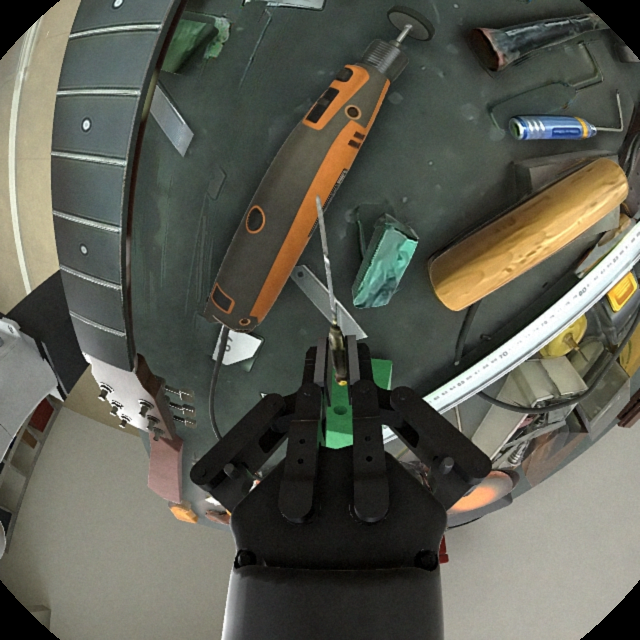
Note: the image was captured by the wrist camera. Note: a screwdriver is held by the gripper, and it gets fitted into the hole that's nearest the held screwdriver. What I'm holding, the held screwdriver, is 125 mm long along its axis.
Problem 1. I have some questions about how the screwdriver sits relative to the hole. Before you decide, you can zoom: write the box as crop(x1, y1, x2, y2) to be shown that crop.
crop(290, 320, 400, 430)
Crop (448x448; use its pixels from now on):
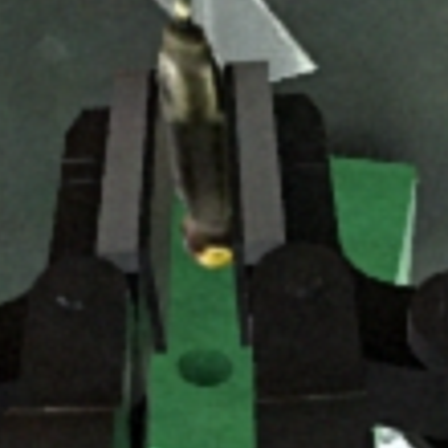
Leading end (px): (212, 253)
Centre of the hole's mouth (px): (204, 367)
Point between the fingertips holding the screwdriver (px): (197, 142)
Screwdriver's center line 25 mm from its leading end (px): (200, 154)
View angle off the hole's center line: 36°
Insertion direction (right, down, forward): [0.12, 0.81, 0.58]
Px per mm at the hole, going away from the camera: 4.2
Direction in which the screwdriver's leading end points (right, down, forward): [0.13, 0.76, 0.64]
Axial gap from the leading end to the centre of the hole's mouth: 32.3 mm
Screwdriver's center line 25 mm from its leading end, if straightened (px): (201, 145)
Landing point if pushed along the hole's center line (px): (223, 365)
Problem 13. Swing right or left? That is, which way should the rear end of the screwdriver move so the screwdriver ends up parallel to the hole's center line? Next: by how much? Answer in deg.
1° right
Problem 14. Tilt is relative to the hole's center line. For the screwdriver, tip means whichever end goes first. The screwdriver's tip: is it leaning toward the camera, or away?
away
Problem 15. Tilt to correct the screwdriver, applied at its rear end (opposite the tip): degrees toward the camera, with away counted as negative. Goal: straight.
-4°
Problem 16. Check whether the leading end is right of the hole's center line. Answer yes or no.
Yes
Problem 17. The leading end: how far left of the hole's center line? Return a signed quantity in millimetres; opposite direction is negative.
-3.5
